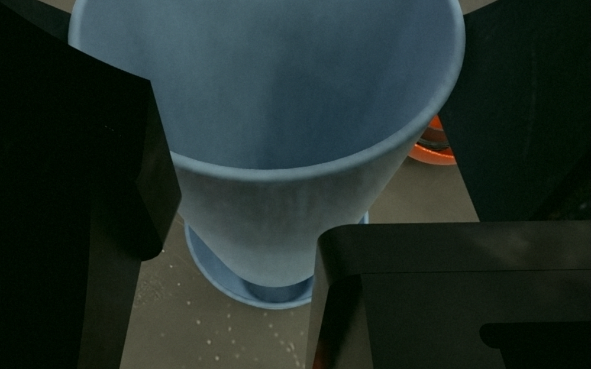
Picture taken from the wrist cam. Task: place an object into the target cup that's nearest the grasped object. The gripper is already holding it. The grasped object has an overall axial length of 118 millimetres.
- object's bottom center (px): [275, 226]
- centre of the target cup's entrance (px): [276, 212]
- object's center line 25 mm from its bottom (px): [274, 202]
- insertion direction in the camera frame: [-0.02, 0.38, 0.92]
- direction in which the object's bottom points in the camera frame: [-0.01, 0.46, 0.89]
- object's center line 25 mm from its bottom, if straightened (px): [275, 207]
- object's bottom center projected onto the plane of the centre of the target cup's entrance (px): [275, 228]
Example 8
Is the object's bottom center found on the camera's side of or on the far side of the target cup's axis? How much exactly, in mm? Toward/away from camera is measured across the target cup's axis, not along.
7.8 mm to the camera's side
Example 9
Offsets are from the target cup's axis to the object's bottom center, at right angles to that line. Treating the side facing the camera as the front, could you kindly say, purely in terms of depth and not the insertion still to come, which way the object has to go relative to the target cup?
Toward the back
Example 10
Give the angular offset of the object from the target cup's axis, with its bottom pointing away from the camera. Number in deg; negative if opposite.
-5
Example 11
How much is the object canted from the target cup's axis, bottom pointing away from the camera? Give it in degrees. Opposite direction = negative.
-5
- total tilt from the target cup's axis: 5°
